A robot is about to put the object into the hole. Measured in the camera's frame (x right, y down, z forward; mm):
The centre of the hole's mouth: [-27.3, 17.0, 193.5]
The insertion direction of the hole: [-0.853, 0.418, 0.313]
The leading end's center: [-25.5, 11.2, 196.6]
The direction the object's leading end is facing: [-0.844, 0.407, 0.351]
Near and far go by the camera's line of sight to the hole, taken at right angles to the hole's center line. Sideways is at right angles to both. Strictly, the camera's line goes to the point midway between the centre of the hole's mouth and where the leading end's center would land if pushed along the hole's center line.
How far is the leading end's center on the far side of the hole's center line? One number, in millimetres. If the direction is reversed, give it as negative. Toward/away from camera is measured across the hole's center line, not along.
4.2
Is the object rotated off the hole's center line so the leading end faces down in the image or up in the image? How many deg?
0°
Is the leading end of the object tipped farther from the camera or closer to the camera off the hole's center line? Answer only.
farther
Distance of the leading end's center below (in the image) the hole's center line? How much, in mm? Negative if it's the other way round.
-4.4
